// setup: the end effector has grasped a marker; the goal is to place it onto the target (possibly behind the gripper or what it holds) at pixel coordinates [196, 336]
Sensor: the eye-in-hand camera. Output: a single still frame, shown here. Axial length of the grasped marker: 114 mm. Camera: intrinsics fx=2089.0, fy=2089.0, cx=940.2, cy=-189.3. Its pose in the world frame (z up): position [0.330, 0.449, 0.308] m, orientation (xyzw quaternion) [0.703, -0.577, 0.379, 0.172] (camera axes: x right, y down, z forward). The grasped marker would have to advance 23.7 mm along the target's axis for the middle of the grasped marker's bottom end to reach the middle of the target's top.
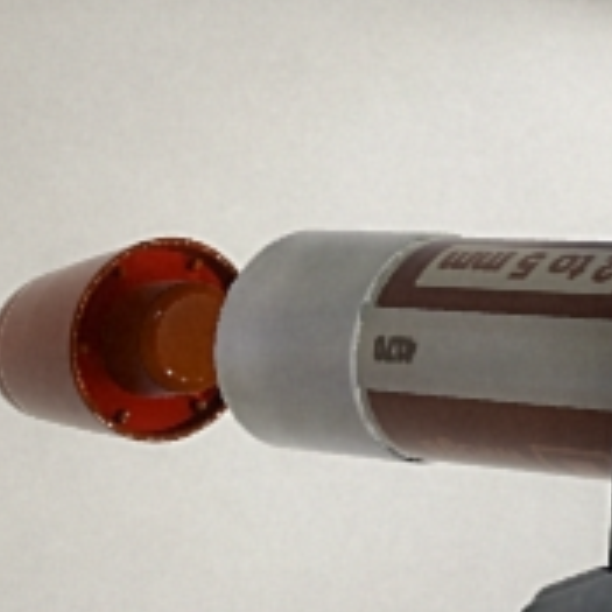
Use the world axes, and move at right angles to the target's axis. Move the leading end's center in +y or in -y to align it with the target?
-y
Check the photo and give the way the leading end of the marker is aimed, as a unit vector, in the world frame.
[0.06, 0.17, -0.98]
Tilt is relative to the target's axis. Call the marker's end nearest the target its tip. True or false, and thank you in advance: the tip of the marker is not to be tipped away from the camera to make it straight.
False
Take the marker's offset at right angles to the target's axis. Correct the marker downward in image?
No
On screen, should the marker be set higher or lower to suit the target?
higher
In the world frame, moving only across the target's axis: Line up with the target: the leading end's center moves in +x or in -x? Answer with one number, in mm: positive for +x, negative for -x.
1
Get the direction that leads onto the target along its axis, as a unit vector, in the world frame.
[0.00, 0.00, -1.00]
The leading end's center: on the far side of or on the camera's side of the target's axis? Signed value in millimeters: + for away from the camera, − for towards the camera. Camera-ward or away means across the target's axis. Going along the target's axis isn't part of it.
-3
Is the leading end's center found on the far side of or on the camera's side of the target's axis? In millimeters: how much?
Camera's side, 3 mm
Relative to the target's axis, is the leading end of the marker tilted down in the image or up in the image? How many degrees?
Up, 5°
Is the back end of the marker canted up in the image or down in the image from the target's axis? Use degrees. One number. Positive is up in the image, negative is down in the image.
-5
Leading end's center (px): (302, 337)
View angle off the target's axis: 28°
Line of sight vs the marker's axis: 40°
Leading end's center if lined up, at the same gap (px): (334, 328)
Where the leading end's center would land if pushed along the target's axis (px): (164, 345)
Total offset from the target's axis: 3 mm
